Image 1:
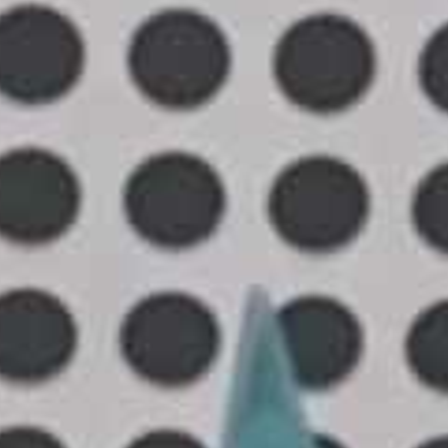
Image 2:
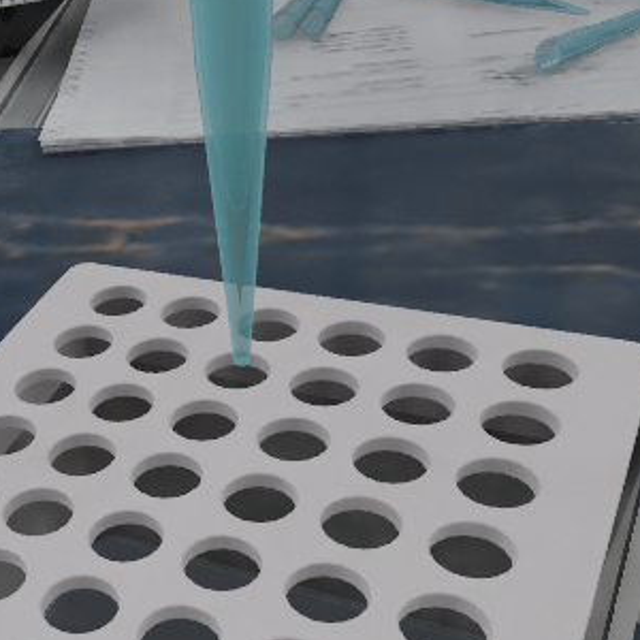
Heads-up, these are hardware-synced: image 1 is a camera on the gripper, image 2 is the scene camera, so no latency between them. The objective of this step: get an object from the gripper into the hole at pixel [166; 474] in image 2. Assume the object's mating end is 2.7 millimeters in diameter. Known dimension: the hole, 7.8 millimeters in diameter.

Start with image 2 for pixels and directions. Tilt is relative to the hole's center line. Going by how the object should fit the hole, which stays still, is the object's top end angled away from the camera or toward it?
The top end is angled 4 degrees toward the camera.
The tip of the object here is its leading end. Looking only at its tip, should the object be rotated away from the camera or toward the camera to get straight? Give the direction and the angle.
Toward the camera, 4°
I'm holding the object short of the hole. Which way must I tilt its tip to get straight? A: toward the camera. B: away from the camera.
A
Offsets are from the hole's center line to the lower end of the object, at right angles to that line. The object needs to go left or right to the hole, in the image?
Left
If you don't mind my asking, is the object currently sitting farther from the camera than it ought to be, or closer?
farther
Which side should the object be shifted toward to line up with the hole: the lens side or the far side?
the lens side
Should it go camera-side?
Yes.
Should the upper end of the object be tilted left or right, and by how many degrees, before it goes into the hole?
Right, 2 degrees
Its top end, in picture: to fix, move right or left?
right
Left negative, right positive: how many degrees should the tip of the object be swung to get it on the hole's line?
-2°
